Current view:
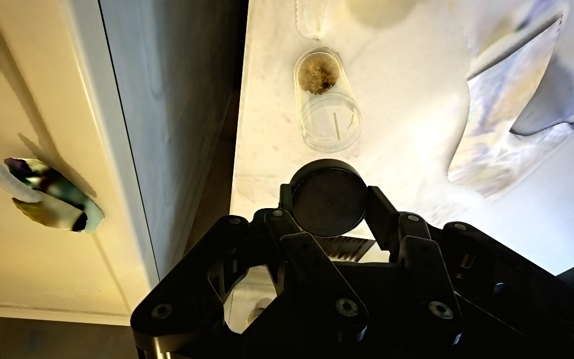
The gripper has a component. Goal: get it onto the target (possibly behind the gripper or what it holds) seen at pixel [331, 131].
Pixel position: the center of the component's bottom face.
[325, 194]

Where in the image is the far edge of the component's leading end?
[332, 224]

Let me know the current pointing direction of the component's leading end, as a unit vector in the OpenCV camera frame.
[-0.01, -0.43, 0.90]

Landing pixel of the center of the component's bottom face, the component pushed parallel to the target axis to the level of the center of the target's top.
[319, 151]

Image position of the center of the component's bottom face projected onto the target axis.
[339, 173]

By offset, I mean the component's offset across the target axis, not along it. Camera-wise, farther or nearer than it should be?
Farther

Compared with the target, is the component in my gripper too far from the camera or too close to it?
It's too far from the camera.

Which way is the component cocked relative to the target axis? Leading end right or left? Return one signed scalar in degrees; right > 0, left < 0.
-5

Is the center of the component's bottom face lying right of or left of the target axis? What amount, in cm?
Left, 1.08 cm

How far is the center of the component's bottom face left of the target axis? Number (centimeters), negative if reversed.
1.08

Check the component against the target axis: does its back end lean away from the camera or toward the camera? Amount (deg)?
Toward, 18 degrees

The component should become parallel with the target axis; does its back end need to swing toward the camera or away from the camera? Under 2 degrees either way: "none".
Away
